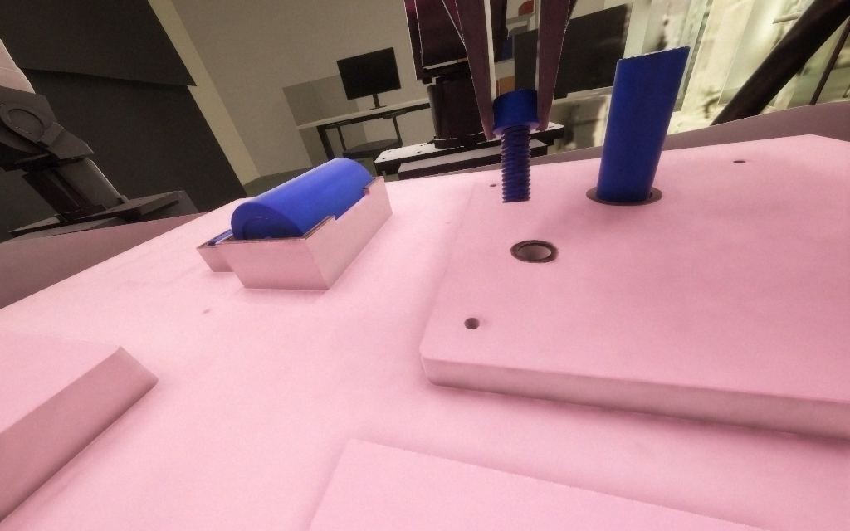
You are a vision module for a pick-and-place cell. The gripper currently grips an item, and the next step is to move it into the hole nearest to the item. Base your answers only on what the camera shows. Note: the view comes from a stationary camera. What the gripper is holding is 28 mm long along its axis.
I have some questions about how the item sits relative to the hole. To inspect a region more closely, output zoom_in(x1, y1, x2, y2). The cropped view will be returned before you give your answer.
zoom_in(420, 70, 660, 310)
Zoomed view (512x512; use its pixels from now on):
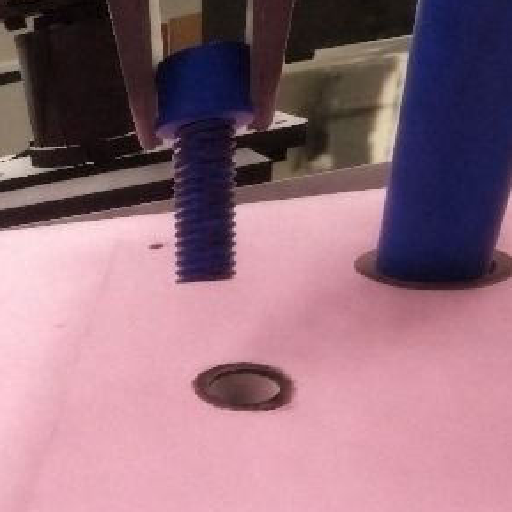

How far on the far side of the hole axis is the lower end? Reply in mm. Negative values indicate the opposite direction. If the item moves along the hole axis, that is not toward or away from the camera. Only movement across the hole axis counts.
9.8

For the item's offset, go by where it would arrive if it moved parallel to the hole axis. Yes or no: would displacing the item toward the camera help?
Yes

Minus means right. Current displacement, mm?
5.2 mm

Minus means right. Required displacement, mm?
-5.2 mm

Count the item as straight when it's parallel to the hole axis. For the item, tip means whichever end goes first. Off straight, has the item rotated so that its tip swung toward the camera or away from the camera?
Toward the camera

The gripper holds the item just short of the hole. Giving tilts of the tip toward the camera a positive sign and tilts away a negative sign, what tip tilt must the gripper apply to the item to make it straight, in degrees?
-22.8°

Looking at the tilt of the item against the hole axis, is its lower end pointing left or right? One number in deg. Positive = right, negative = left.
1.6

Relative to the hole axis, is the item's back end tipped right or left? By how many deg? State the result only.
left, 1.6°
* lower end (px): (205, 281)
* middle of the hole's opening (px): (244, 385)
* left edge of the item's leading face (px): (174, 284)
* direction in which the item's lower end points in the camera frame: [0.08, 0.98, 0.18]

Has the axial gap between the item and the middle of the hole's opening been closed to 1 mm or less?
no
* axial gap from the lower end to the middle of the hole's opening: 11.0 mm
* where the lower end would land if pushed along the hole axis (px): (205, 351)
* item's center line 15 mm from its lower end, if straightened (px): (205, 168)
